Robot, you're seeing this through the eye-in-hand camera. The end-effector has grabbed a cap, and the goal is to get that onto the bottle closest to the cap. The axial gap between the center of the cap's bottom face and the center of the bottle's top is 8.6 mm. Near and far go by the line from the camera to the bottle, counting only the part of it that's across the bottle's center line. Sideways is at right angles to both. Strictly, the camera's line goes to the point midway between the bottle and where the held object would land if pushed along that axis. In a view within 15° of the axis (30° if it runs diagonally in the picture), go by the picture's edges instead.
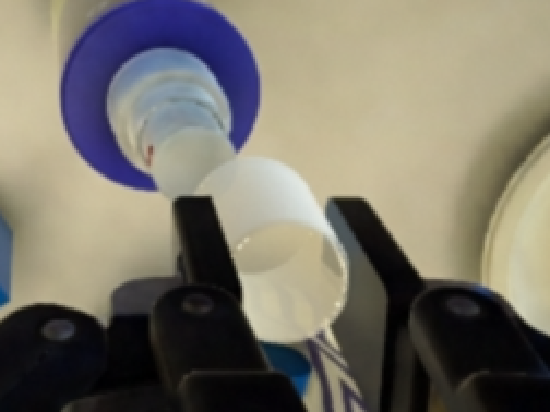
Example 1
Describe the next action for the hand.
Tilt the cap's tail end 4.6 deg farther from the camera, pivoting on its leading end. Shift the cap 5.4 mm left and 11.1 mm closer to the camera. Then guide it straight on.
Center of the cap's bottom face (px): (251, 218)
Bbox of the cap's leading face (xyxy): [188, 157, 314, 277]
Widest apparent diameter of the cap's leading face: 128 px
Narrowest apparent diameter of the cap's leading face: 119 px
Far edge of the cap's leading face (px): (278, 271)
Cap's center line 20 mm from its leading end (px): (271, 256)
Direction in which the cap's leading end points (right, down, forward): [0.01, -0.20, 0.98]
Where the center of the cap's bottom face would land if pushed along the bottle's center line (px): (242, 201)
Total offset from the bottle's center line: 12.3 mm
